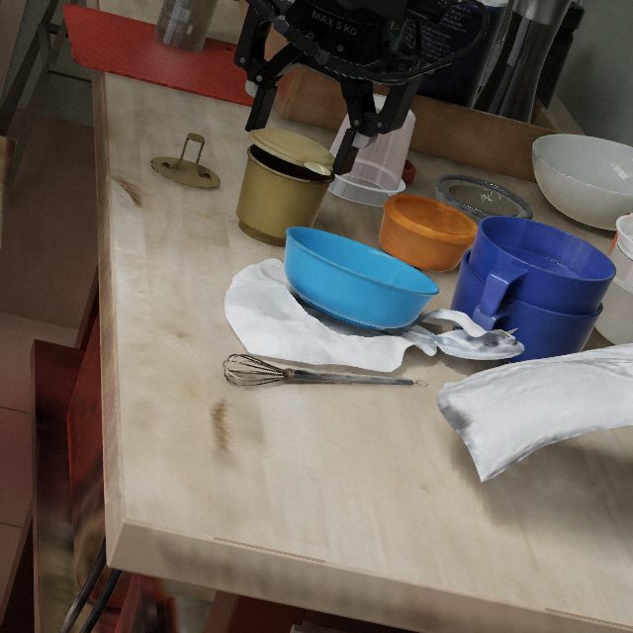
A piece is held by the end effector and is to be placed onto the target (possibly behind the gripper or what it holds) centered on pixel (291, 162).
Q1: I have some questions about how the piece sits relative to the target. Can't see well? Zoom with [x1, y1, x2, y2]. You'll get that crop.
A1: [230, 100, 380, 250]
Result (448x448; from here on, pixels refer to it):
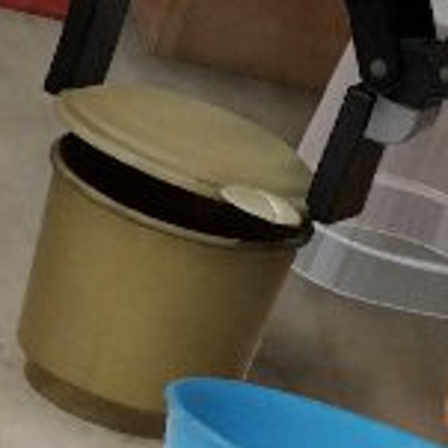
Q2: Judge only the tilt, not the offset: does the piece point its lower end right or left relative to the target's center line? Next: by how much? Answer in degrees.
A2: left, 3.0 degrees
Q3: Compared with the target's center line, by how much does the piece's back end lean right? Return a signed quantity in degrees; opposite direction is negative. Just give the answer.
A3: +3.0
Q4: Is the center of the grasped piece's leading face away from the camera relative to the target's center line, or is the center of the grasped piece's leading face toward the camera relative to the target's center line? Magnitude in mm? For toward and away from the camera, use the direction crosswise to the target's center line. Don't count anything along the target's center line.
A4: Can't tell exactly from this view: probably between 0 mm and 11 mm away. I'd look again from closer, or from another side.
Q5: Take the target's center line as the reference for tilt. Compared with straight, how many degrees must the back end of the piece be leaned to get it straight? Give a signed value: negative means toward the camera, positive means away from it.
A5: -4.6°
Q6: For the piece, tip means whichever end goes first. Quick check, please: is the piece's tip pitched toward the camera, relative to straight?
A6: Yes
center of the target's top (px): (183, 185)
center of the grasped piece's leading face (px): (190, 157)
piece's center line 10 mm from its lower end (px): (204, 121)
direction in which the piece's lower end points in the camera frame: [-0.35, 0.89, 0.28]
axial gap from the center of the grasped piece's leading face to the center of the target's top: 6 mm
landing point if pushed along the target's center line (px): (184, 177)
